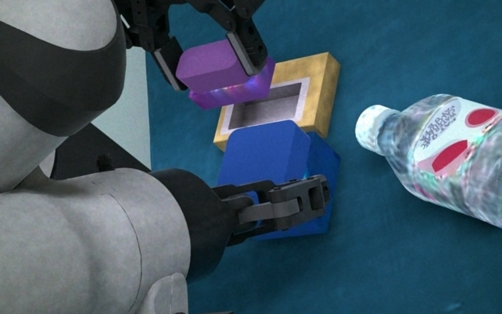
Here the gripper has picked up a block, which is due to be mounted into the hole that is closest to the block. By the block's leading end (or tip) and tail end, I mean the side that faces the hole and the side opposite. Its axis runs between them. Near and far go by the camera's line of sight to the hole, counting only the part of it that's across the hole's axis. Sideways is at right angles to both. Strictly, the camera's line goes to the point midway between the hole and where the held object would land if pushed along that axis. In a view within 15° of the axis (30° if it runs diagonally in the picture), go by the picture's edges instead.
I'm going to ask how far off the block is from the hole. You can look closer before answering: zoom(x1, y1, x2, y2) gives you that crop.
zoom(180, 40, 330, 190)
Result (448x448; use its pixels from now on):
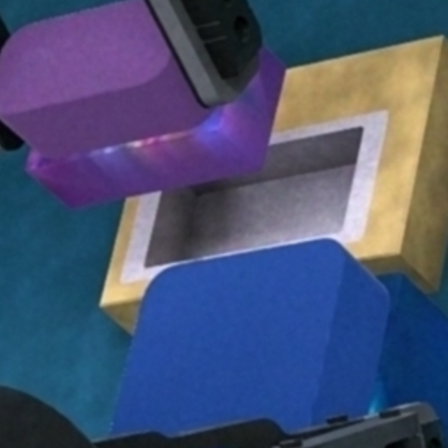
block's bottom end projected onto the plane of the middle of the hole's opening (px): [248, 207]
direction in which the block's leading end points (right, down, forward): [0.57, 0.49, 0.66]
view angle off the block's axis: 52°
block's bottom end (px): [176, 138]
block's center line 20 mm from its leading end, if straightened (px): [130, 94]
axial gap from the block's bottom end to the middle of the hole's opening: 33 mm
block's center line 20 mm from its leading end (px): [129, 95]
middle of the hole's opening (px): [252, 198]
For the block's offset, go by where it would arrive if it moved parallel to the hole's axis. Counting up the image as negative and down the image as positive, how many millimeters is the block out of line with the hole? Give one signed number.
+2 mm
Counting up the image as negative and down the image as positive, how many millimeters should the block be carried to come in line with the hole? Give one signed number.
-2 mm
